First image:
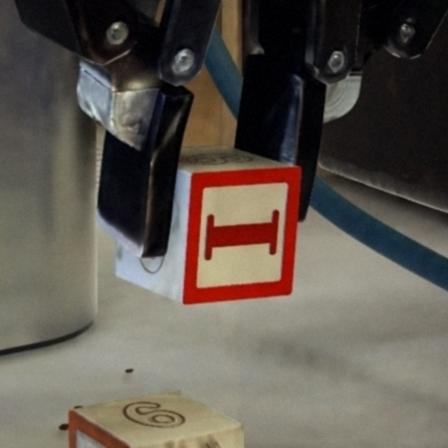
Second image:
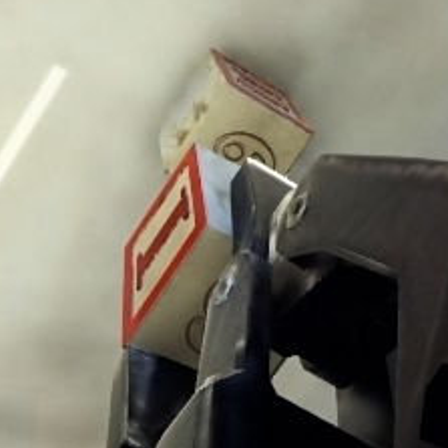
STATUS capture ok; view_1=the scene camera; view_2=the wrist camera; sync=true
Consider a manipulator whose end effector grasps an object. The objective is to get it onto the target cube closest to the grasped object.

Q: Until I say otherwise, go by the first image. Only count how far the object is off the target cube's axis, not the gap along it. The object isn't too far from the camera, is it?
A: No, it isn't.
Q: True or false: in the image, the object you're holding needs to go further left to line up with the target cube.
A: True
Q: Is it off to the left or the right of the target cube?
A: right
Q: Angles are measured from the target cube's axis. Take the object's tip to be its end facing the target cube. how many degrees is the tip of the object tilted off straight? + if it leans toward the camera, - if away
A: +4°
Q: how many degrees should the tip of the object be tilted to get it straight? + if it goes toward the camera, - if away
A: -4°
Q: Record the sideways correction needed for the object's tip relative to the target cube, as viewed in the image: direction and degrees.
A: Right, 3°
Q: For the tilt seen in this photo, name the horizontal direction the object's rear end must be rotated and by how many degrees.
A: Left, 3°
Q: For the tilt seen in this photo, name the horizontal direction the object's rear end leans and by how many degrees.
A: Right, 3°
